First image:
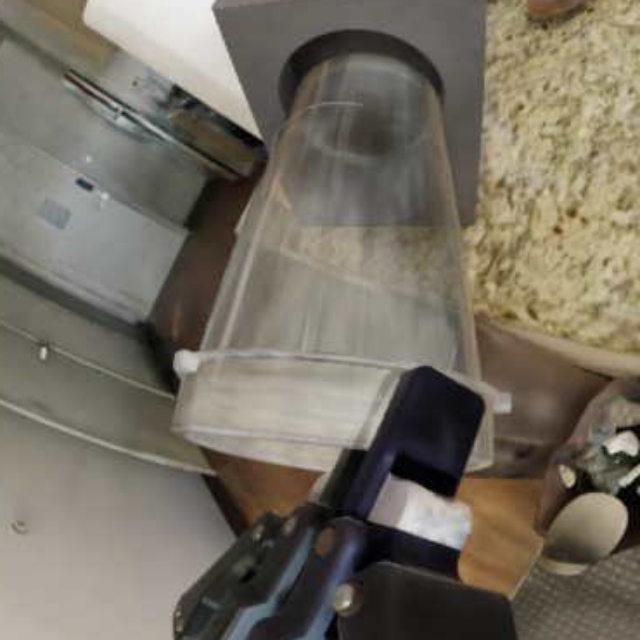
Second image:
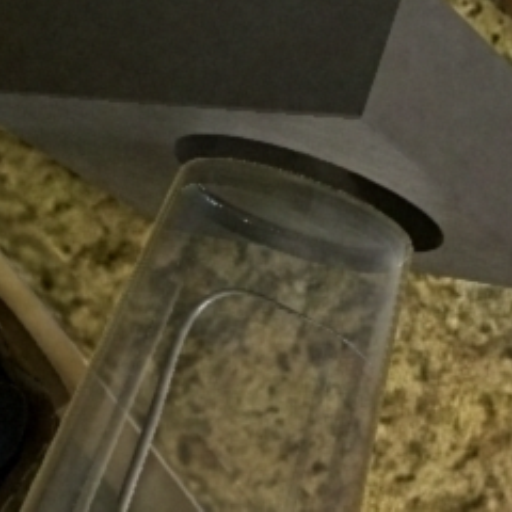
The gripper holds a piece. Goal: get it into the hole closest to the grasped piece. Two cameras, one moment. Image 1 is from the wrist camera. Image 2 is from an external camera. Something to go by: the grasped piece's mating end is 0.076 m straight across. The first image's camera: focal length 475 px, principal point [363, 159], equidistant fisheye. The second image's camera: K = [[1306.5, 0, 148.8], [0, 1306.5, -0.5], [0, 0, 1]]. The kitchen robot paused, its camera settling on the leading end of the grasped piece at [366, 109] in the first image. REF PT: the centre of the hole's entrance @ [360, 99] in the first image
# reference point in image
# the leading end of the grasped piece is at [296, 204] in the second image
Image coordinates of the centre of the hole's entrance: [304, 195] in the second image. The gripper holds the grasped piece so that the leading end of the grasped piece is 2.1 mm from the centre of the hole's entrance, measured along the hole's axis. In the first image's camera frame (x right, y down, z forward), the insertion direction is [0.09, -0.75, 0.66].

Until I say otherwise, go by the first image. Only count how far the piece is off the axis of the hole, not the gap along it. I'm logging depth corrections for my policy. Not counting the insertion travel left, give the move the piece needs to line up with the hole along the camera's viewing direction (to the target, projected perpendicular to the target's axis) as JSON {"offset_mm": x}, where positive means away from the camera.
{"offset_mm": -4}
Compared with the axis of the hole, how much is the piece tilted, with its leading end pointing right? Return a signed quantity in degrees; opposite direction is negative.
-1
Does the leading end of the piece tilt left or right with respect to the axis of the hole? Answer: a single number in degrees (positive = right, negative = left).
-1
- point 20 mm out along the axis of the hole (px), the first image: [356, 128]
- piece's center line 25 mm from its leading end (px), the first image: [362, 146]
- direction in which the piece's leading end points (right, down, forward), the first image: [0.07, -0.75, 0.66]
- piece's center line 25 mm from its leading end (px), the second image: [269, 285]
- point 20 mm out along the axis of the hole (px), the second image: [282, 260]
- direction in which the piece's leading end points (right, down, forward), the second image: [0.34, -0.88, 0.34]
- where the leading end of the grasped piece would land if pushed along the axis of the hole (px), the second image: [298, 197]
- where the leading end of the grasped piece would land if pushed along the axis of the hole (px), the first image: [367, 106]
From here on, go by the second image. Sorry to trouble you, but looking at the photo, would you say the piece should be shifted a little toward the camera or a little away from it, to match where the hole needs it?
toward
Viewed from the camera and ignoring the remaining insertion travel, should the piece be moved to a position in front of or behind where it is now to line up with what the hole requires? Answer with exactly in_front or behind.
in_front
